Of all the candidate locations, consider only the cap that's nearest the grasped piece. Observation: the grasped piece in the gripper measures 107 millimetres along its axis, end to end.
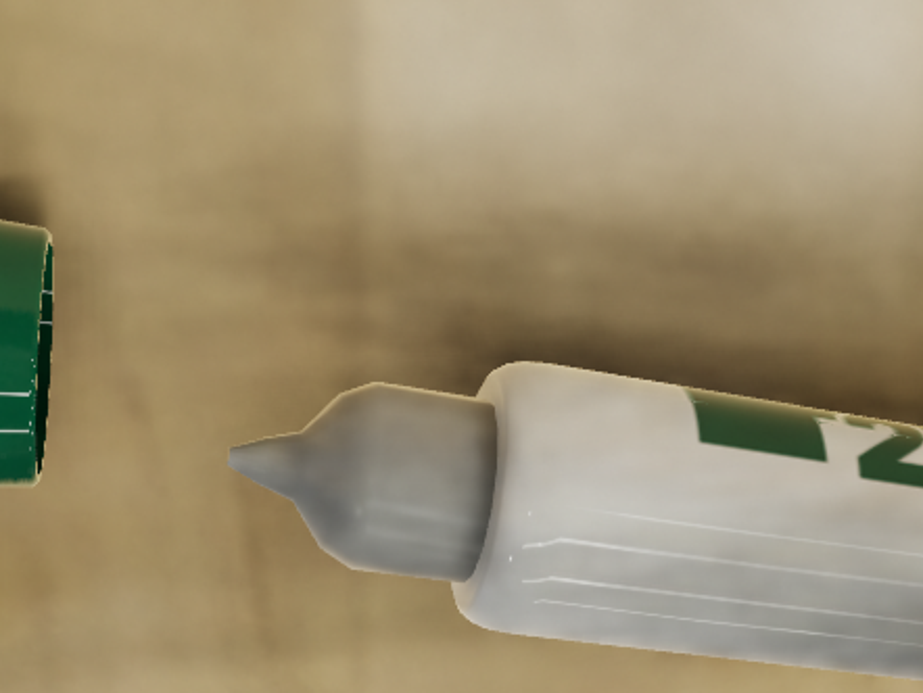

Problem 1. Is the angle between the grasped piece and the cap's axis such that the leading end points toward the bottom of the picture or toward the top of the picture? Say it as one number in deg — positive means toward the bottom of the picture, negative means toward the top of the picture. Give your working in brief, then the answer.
Leading end at (228, 456)
30 mm back along its center line: (701, 522)
If it were straight, that would be at (712, 490)
The difference has a component of 34.2 px toward the bottom of the picture
At about 15.02 px/mm, that's 34.2 / 15.02 = 2.3 mm
Its tail end leans asin(2.3 / 30) = 4° that way, so its leading end points toward the top of the picture
Answer: -4

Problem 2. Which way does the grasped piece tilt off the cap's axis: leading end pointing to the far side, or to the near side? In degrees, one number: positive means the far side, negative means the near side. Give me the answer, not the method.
-4
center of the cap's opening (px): (44, 358)
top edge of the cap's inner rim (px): (50, 240)
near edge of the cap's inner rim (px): (37, 355)
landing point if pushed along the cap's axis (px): (41, 443)
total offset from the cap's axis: 5.2 mm
